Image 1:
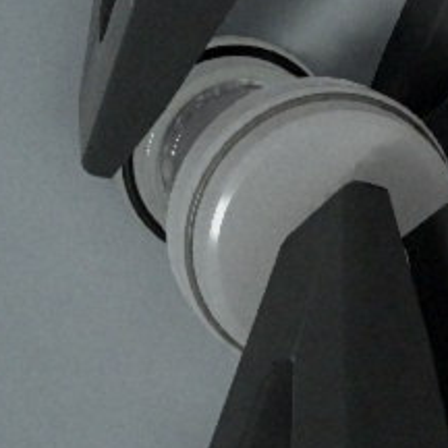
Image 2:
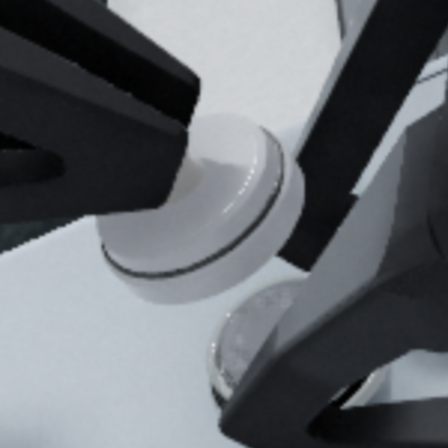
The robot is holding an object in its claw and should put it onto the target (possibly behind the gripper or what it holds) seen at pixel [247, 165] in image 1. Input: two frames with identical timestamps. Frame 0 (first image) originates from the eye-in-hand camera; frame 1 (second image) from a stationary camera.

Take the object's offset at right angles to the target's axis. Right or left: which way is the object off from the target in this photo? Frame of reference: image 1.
It's off to the left.
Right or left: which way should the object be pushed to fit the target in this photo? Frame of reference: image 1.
It should be pushed to the right.
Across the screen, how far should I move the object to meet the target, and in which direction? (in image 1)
1 mm to the right
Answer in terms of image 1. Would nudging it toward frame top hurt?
Yes
